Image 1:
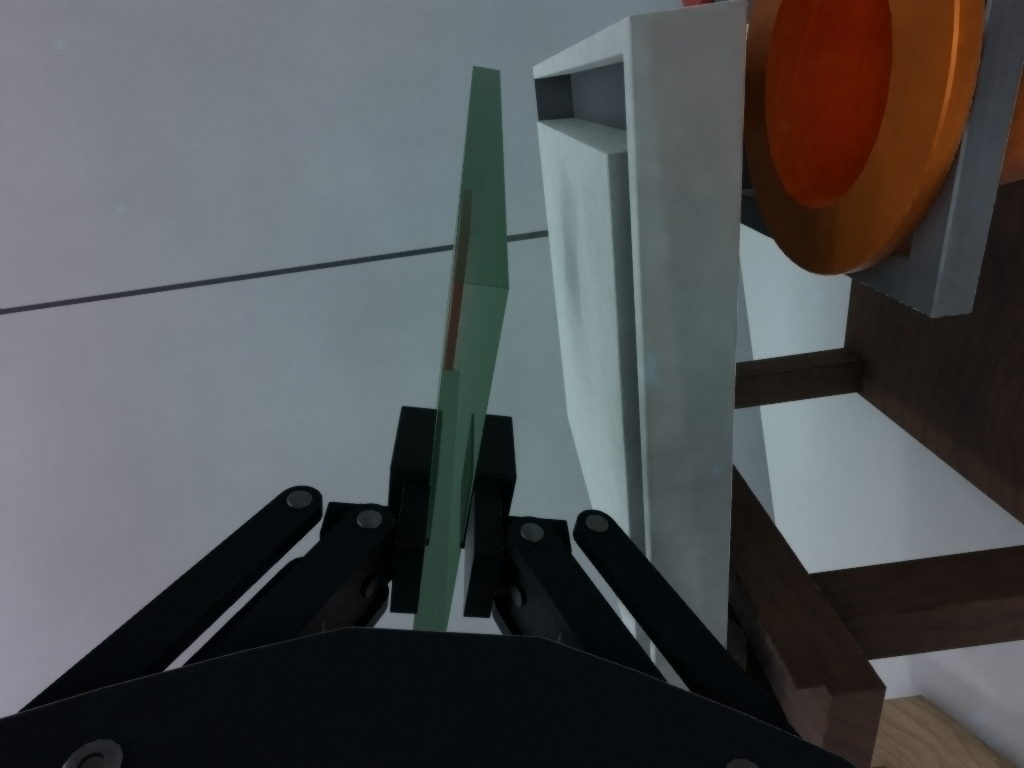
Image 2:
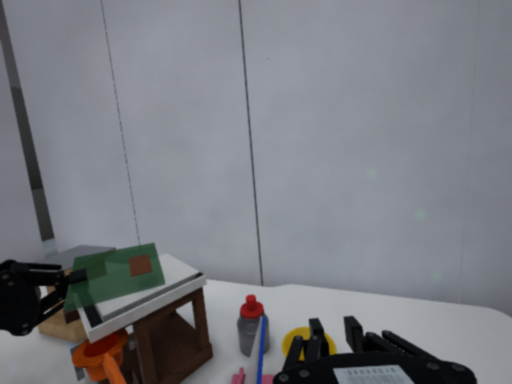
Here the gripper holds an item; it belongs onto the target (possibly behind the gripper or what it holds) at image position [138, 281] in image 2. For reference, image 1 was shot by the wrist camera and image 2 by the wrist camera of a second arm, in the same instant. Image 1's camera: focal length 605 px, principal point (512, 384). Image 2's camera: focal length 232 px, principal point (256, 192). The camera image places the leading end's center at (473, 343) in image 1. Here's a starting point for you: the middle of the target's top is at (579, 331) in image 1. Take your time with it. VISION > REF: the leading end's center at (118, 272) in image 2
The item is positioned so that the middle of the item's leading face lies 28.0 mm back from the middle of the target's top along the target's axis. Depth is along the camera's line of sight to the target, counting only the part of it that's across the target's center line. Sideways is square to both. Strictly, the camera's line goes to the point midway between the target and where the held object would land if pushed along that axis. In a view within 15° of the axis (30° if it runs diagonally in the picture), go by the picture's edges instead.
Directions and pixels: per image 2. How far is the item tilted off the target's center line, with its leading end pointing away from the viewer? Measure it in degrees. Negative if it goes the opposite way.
16
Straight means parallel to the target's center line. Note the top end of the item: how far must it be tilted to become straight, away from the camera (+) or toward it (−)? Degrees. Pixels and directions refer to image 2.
16°
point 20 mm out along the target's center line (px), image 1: (508, 341)
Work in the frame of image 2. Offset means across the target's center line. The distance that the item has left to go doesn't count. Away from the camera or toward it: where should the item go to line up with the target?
Away from it
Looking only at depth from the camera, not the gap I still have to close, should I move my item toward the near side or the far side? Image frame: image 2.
Toward the far side.
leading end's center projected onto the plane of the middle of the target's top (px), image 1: (592, 327)
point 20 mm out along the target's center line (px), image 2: (136, 268)
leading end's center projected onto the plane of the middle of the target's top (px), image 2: (122, 291)
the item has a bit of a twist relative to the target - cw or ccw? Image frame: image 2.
cw
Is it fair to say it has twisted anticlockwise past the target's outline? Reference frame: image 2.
No
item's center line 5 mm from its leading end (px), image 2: (118, 269)
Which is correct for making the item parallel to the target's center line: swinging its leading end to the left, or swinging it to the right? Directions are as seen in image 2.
right
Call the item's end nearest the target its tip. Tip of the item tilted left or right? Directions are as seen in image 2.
Left
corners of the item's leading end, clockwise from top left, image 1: (500, 69), (509, 288), (441, 658), (460, 362)
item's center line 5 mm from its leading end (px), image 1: (451, 341)
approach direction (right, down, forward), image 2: [0.08, 0.98, 0.15]
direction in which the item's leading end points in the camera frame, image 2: [-0.10, 0.93, 0.36]
